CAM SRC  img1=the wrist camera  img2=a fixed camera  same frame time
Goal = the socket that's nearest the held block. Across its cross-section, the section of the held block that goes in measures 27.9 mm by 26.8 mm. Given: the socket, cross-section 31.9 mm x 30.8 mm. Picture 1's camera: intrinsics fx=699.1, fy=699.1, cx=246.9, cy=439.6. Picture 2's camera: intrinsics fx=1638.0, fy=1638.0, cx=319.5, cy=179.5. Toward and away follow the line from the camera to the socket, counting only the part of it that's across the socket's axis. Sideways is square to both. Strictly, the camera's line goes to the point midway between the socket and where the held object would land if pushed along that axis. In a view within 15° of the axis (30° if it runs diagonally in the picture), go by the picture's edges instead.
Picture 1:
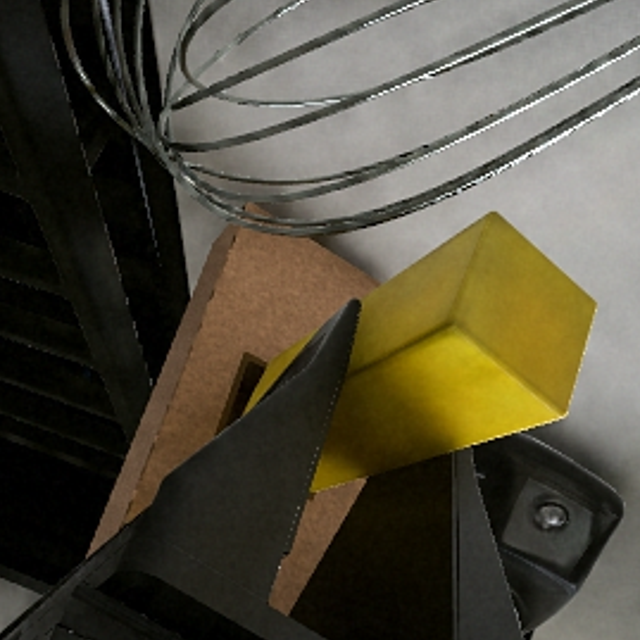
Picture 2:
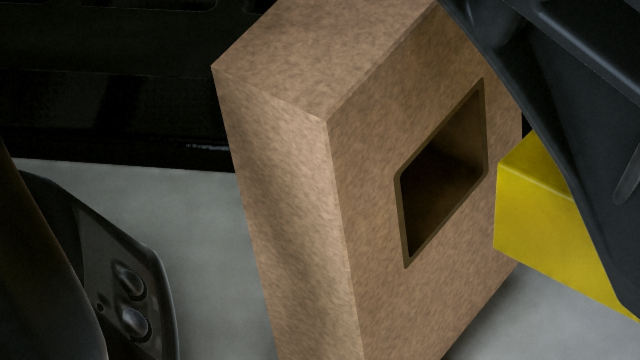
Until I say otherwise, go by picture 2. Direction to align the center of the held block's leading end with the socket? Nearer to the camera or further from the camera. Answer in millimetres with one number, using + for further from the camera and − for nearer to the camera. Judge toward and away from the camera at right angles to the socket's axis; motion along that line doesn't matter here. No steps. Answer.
3.9

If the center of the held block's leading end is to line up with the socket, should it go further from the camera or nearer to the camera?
Further

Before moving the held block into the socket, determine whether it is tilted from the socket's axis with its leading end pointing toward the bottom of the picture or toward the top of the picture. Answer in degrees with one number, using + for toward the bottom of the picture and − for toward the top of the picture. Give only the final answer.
-1

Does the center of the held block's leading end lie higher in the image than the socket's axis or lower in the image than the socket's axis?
Higher

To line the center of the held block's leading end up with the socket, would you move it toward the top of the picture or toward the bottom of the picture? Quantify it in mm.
Down, 8.6 mm

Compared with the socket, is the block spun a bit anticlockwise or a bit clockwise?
clockwise

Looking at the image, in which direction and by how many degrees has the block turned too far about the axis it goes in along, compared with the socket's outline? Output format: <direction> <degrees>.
clockwise 8

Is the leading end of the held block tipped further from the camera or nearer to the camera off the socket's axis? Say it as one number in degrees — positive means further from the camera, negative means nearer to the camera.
1
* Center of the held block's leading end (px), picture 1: (290, 426)
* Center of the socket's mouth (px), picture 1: (278, 426)
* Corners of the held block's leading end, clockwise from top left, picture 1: (269, 358), (347, 415), (312, 494), (228, 438)
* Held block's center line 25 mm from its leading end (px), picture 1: (342, 401)
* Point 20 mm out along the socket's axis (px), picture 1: (312, 408)
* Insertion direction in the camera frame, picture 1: [-0.43, 0.23, 0.87]
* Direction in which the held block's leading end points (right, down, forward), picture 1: [-0.45, 0.22, 0.87]
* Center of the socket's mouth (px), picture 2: (443, 174)
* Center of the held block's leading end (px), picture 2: (527, 172)
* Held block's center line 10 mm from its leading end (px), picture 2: (565, 190)
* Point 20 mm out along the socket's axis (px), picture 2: (515, 209)
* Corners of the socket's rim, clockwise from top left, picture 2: (478, 87), (483, 173), (409, 259), (399, 175)
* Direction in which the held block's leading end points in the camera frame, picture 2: [-0.78, -0.41, 0.47]
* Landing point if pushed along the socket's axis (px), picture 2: (453, 138)
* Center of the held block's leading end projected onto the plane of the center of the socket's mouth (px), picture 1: (257, 443)

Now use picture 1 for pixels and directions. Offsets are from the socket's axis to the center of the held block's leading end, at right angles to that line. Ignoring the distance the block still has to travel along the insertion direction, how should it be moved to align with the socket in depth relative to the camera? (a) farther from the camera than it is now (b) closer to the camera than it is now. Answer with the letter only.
a

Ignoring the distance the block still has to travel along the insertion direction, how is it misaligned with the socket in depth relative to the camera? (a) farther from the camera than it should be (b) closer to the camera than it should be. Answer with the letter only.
b
